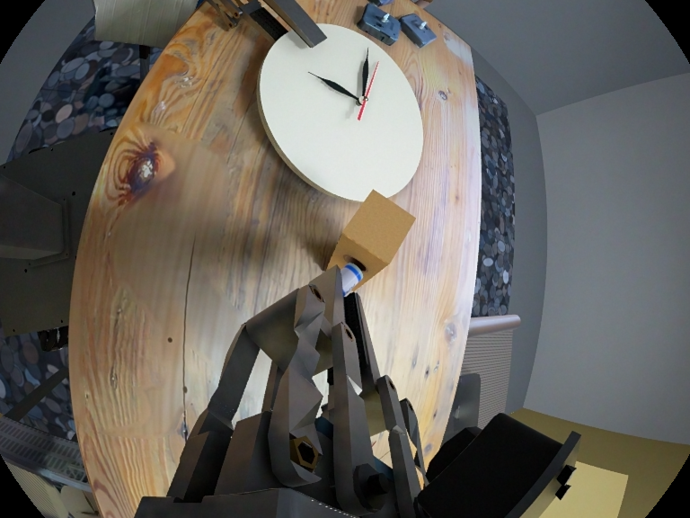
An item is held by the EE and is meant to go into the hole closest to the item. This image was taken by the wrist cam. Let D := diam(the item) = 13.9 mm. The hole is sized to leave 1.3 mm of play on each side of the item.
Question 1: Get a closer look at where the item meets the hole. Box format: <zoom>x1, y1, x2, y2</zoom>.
<zoom>310, 200, 410, 300</zoom>
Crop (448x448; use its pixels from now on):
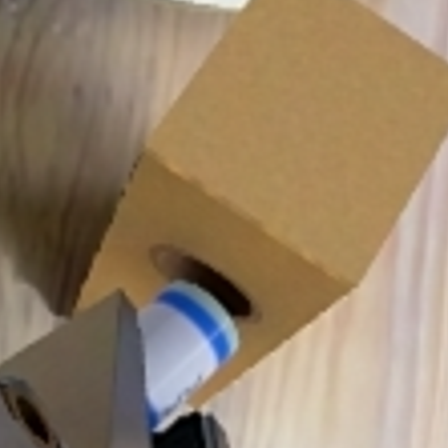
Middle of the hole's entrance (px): (205, 285)
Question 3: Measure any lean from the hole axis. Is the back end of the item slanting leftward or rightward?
It slants leftward.
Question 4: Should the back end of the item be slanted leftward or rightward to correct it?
It should be slanted rightward.
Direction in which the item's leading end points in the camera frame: [0.67, -0.62, 0.41]
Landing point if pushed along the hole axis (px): (215, 300)
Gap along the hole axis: 3 mm
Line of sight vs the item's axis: 66°
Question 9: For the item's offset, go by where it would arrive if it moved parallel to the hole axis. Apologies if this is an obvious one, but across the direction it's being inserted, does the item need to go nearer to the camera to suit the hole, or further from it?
nearer
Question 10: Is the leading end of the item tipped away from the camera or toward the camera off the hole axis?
Away
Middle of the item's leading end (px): (205, 315)
